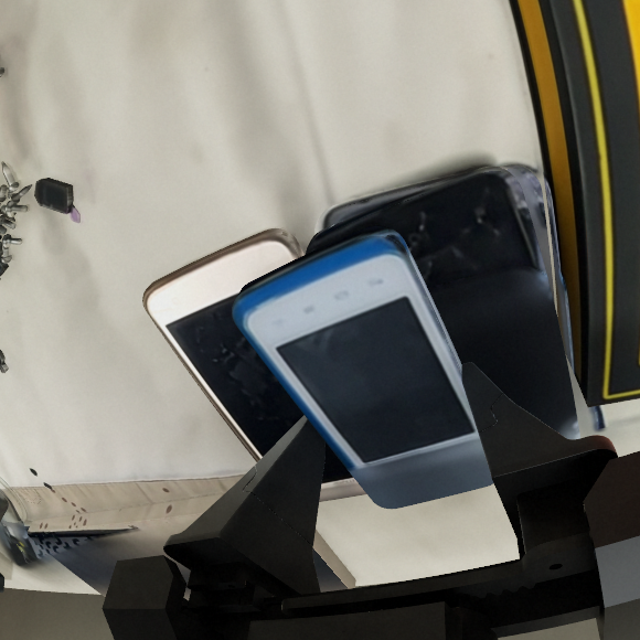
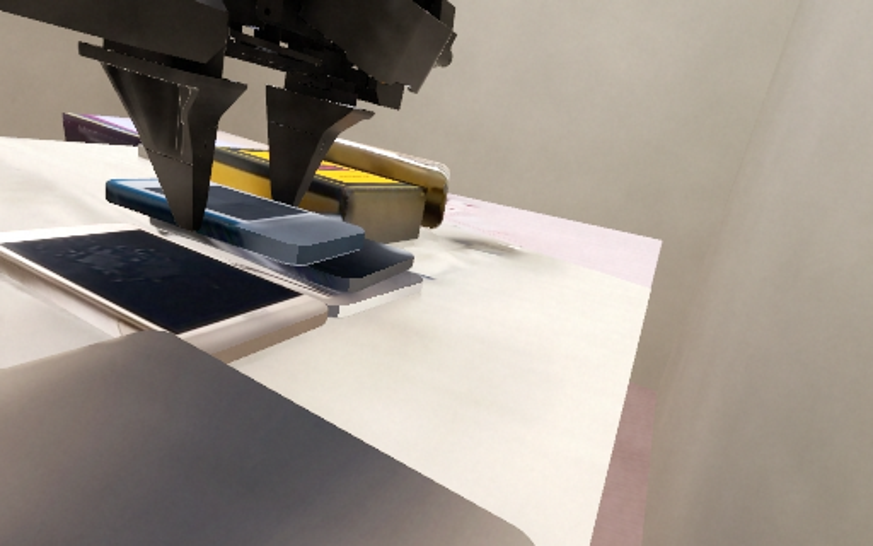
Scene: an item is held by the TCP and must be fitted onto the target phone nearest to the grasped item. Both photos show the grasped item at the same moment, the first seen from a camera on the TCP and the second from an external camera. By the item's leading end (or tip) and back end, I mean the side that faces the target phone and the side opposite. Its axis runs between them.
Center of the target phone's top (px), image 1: [470, 367]
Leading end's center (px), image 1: [386, 389]
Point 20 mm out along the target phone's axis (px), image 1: [475, 401]
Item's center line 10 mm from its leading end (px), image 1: [385, 406]
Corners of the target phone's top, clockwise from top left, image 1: [293, 248], [514, 162], [583, 453], [436, 491]
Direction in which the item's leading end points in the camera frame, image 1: [0.06, -0.69, 0.72]
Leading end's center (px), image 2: [237, 224]
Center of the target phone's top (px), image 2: [286, 231]
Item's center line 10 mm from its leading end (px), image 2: [238, 206]
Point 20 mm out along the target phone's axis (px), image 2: [290, 198]
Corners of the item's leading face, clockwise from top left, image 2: [96, 199], [195, 193], [368, 248], [296, 269]
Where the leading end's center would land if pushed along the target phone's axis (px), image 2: [236, 236]
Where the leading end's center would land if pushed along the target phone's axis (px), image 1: [387, 379]

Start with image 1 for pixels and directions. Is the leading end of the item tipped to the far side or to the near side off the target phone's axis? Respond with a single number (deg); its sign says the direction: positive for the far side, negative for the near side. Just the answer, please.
0

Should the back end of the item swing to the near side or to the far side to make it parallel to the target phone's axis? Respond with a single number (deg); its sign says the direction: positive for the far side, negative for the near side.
0

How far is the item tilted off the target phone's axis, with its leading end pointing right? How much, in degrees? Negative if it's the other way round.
0

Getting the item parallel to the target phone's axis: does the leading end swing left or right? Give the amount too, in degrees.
0 deg

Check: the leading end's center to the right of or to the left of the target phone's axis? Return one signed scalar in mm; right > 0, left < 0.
-33

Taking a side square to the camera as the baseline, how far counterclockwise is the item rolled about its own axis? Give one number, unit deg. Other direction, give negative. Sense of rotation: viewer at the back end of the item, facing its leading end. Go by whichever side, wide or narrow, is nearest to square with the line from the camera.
26

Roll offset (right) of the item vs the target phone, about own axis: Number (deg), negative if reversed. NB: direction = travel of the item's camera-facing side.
-1

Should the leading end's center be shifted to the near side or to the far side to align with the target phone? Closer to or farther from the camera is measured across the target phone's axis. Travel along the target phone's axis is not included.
Near side

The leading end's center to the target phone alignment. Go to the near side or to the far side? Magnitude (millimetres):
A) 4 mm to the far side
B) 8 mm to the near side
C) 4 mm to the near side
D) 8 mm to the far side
C
